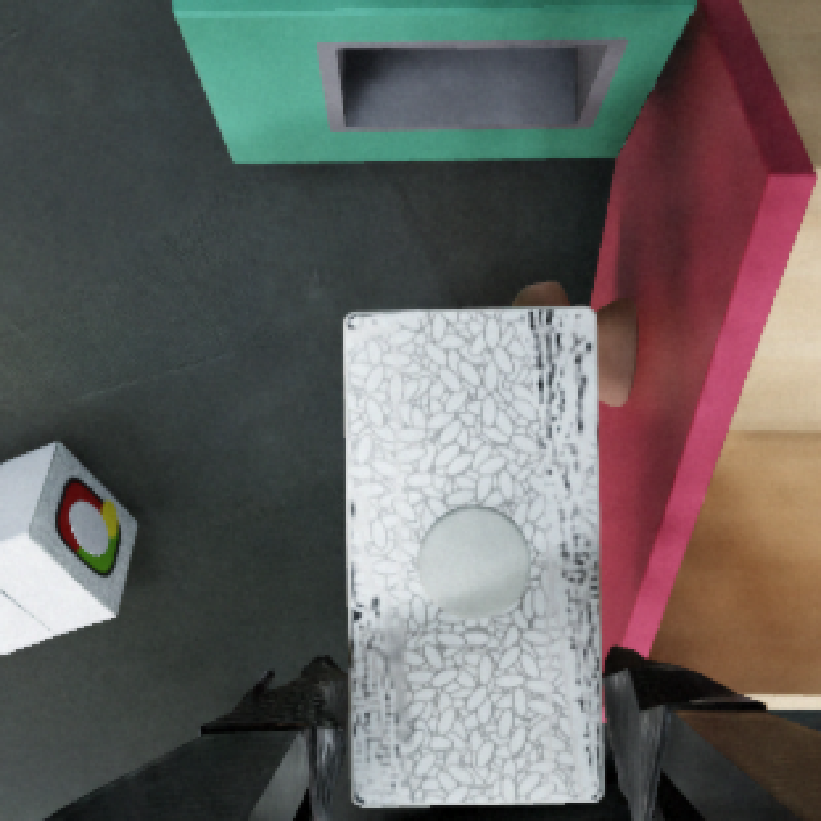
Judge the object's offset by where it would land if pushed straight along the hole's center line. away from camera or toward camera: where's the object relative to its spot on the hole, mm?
away from camera, 2.4 mm
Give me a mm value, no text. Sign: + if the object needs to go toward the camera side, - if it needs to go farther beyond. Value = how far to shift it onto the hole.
2.4
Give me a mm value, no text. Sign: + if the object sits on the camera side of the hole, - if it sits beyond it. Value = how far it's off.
-2.4
